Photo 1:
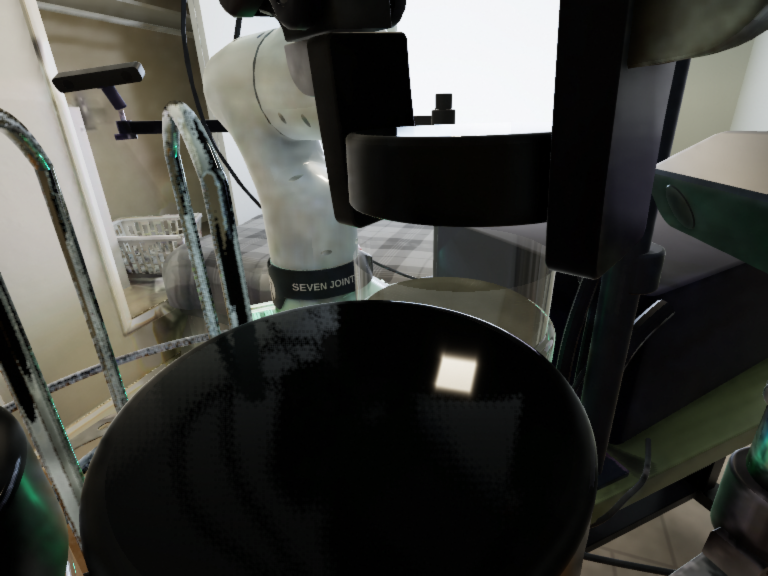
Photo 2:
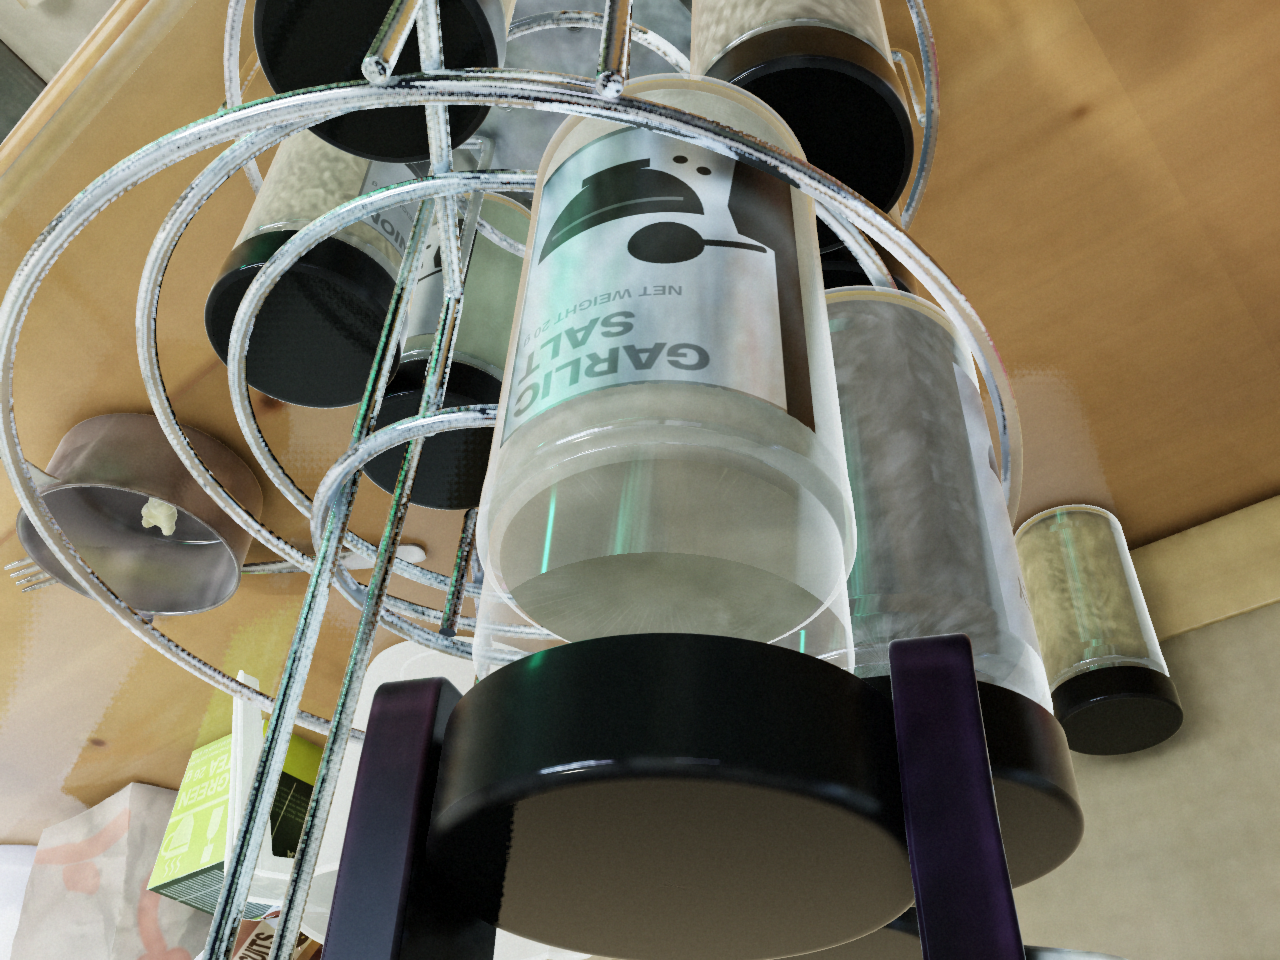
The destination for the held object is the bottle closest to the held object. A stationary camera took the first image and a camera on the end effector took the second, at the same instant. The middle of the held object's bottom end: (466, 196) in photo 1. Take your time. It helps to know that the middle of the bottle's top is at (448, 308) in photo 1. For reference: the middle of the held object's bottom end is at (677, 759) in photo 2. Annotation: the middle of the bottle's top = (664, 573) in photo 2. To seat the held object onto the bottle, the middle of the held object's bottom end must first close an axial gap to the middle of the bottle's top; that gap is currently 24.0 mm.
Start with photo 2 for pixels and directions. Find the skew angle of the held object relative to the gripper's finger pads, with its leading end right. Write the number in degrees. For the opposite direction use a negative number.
-1
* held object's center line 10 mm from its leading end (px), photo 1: (469, 141)
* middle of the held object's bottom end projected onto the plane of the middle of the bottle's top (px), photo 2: (681, 562)

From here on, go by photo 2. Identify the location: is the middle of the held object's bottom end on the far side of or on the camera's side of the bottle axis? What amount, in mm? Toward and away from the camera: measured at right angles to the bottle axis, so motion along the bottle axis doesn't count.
camera's side, 2.1 mm

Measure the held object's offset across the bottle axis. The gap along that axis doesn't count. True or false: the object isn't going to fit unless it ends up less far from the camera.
False
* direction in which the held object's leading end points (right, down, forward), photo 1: [0.04, 0.92, 0.40]
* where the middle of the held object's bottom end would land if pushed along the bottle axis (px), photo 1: (461, 309)
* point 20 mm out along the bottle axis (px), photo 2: (658, 732)
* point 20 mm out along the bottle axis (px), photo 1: (451, 216)

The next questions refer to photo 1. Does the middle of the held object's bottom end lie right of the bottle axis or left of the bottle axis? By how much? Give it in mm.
right, 2.8 mm

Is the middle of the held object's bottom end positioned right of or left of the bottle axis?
right
